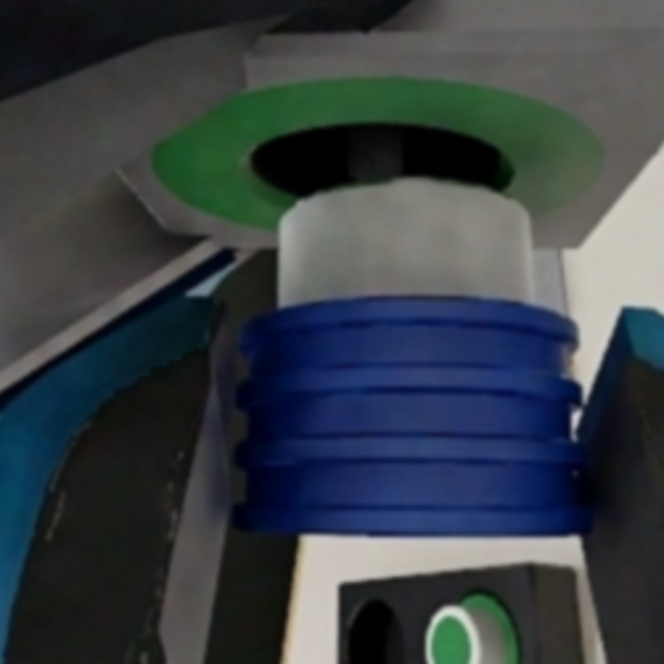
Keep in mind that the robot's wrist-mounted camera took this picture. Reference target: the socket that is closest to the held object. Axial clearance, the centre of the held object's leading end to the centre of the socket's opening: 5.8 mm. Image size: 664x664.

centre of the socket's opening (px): (372,177)
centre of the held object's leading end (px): (402,219)
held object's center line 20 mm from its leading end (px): (405,372)
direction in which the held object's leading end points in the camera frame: [0.01, -0.97, 0.25]
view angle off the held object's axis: 72°
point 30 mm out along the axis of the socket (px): (372,406)
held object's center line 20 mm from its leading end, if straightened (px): (403,372)
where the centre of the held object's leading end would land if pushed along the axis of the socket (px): (402,178)
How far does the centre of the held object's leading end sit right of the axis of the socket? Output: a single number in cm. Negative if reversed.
+0.39
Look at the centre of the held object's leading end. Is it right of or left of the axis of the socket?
right
